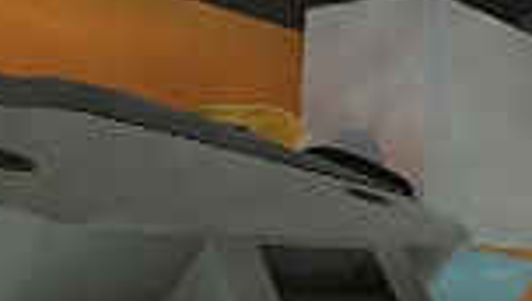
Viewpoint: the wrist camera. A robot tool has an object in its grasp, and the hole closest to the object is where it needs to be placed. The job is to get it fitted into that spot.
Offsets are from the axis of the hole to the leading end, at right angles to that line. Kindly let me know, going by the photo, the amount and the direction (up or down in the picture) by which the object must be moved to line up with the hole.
Down, 3.8 mm
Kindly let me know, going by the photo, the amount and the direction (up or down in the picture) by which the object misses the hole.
Up, 3.8 mm
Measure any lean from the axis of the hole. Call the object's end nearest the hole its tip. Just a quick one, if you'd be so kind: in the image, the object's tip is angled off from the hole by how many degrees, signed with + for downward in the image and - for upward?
-8°
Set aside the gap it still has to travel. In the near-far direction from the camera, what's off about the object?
It's too far from the camera.
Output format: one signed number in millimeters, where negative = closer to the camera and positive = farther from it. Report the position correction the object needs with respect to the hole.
-3.9
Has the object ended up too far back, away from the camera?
Yes
